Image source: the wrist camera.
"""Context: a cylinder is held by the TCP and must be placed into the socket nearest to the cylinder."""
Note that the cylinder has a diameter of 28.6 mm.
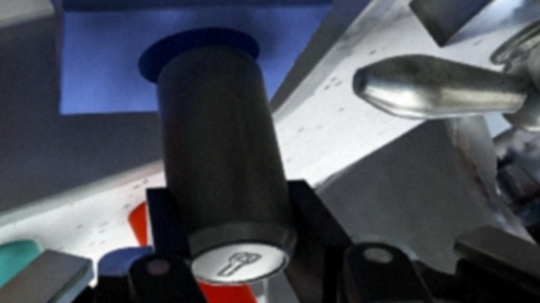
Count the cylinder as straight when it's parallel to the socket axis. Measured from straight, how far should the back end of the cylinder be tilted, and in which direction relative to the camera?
12°, away from the camera
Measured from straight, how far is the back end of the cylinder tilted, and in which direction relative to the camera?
12°, toward the camera
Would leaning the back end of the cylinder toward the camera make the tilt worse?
Yes
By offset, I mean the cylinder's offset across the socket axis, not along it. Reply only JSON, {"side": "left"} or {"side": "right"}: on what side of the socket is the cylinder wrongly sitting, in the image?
{"side": "right"}
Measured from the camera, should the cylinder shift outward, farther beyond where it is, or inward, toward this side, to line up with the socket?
Inward
